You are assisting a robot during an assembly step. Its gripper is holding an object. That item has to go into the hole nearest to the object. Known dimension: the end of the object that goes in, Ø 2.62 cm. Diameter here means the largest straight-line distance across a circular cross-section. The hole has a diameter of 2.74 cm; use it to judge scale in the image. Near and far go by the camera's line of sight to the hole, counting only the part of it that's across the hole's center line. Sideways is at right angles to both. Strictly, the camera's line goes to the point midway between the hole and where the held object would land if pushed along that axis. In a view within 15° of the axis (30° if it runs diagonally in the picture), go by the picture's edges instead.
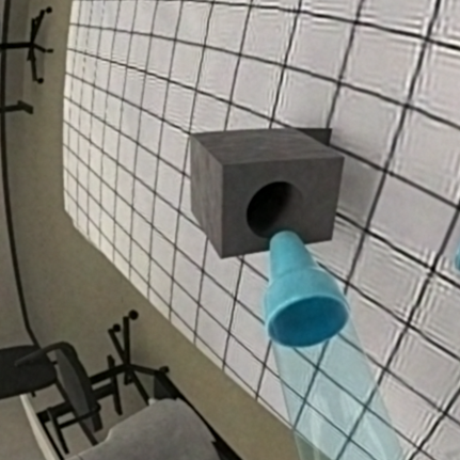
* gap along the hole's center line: 8.6 mm
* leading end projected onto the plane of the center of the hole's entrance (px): (275, 231)
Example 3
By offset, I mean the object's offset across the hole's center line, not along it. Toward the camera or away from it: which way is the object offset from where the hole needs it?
Away
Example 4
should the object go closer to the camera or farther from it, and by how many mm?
closer to the camera, 8.6 mm
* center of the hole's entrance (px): (275, 210)
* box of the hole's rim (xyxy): [246, 181, 303, 238]
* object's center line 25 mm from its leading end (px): (296, 282)
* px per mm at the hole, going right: 2.3
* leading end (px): (284, 240)
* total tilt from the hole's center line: 17°
